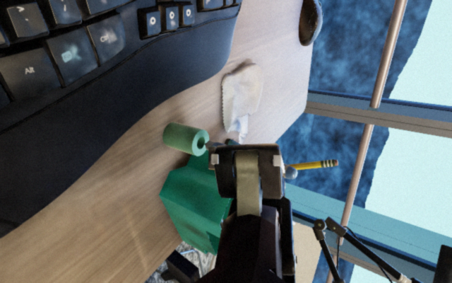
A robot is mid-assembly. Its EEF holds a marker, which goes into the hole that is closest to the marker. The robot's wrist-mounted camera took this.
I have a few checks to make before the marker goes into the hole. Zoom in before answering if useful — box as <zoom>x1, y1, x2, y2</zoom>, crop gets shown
<zoom>160, 110, 260, 210</zoom>
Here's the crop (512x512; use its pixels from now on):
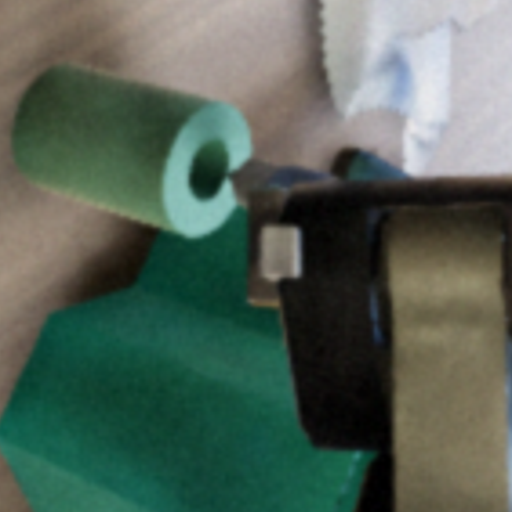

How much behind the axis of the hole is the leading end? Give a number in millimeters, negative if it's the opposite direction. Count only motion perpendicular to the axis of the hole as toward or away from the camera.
-2

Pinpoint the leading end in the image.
(230, 175)

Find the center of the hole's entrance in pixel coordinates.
(209, 170)

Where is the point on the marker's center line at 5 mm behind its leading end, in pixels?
(247, 180)

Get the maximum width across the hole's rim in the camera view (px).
64

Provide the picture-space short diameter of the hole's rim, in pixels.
38

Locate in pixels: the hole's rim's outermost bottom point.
(199, 201)

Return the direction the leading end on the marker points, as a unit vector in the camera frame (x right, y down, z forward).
[-0.72, -0.22, 0.66]

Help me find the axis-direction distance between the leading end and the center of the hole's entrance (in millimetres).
7

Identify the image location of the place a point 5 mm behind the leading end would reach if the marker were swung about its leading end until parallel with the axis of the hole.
(250, 181)

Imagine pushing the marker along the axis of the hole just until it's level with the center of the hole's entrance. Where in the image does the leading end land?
(205, 167)

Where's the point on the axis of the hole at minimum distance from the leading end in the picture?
(234, 177)
